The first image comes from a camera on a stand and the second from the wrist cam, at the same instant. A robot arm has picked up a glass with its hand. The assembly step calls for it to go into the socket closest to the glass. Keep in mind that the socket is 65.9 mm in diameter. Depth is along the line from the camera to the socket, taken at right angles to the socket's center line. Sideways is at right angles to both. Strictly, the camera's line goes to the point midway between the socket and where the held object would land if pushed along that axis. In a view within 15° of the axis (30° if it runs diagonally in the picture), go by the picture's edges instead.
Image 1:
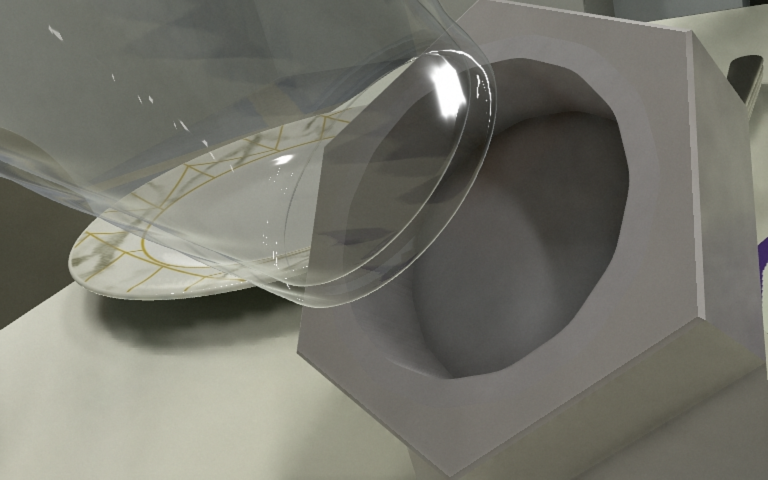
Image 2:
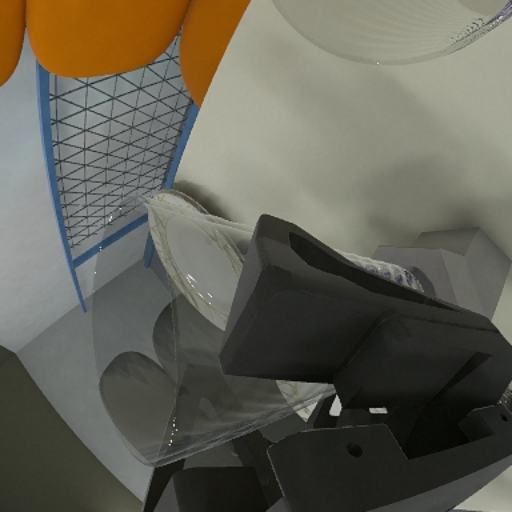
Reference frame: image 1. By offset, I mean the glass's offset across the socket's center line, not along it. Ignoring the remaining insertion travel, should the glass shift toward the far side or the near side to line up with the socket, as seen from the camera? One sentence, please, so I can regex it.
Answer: It should shift toward the near side.
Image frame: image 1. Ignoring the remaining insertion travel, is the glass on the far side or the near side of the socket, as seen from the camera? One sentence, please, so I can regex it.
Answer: It is on the far side.
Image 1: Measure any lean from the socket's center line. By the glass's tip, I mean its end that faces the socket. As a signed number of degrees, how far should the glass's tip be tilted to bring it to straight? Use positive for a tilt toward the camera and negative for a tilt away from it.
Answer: -11°
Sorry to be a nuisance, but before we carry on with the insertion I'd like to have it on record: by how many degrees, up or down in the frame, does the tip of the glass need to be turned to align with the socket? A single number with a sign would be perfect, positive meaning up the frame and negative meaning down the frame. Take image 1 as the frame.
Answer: +5°
